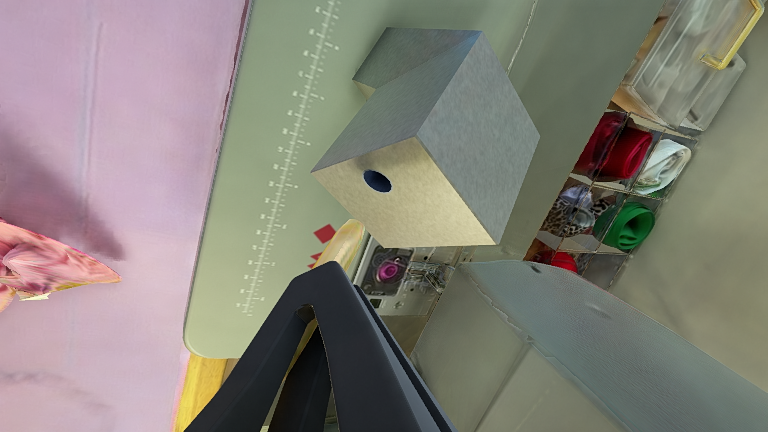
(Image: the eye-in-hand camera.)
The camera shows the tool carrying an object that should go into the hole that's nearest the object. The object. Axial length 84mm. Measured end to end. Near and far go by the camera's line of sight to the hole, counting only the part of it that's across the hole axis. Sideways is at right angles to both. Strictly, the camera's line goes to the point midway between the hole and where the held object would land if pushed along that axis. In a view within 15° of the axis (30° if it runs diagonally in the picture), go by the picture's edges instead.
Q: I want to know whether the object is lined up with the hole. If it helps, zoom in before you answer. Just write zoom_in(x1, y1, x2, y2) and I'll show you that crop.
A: zoom_in(280, 120, 440, 280)
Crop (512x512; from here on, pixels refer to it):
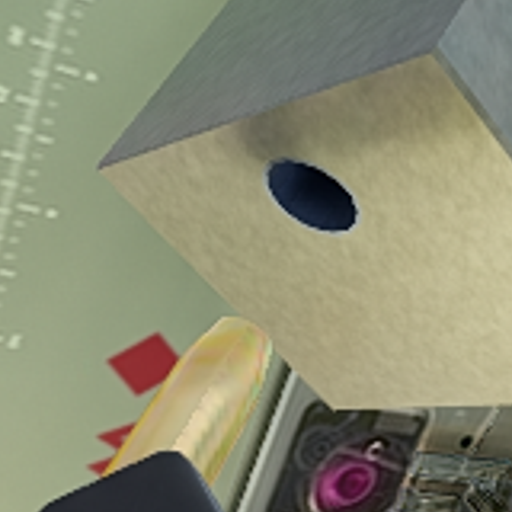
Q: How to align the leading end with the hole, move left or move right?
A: Left
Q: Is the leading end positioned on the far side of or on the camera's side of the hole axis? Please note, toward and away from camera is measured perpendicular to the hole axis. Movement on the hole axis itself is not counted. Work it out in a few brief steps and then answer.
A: Leading end at (249, 329), hole at (311, 197)
Gap along the axis ≈ 14.6 mm
Pushed straight in, it lands at (315, 226)
Its miss has a component of 22.0 px away from the camera
Scale that way ≈ 5.06 px/mm
Offset = 22.0 / 5.06 = 4.3 mm
So: Far side
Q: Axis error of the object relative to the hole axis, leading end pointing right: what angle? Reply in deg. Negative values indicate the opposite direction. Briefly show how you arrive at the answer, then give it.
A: Leading end at (249, 329)
10 mm back along its center line: (202, 407)
If it were straight, that would be at (198, 408)
The difference has a component of 2.3 px right
At about 10.34 px/mm, that's 2.3 / 10.34 = 0.2 mm
Its rear end leans asin(0.2 / 10) = 1° that way, so its leading end points left
So: -1
